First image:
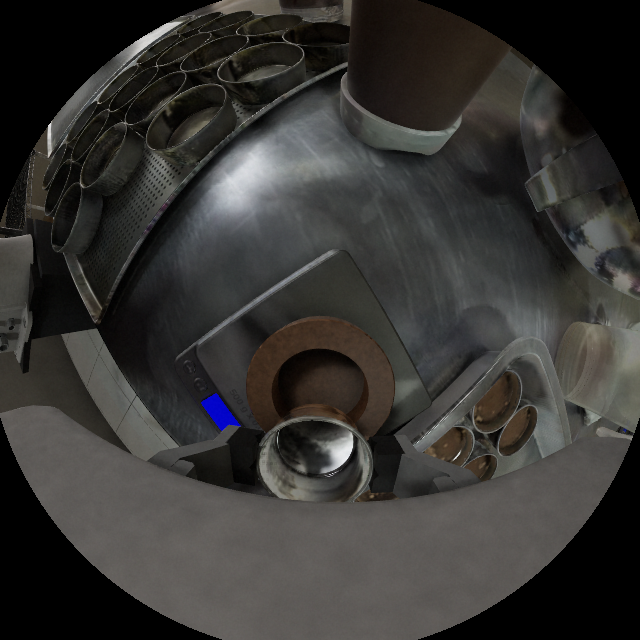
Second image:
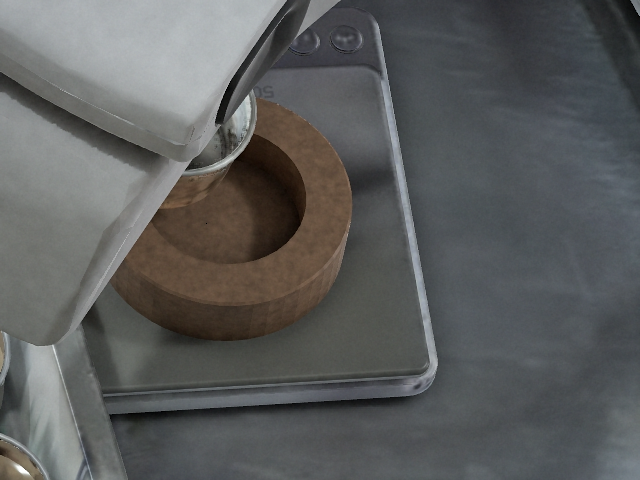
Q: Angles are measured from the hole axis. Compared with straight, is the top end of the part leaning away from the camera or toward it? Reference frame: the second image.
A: Toward
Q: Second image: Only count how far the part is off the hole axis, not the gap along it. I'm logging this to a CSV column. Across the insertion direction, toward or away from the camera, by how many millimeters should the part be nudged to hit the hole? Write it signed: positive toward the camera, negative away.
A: 9.0
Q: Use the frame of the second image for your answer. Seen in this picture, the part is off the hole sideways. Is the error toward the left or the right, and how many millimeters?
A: Toward the left, 19.3 mm
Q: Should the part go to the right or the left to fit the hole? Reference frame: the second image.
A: It should go to the right.
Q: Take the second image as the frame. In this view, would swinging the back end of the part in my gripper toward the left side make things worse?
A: No
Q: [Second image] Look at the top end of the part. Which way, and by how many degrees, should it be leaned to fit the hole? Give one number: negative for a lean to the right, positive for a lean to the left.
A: +9°
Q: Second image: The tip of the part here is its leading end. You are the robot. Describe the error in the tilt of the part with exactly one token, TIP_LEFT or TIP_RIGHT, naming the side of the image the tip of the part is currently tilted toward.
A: TIP_LEFT
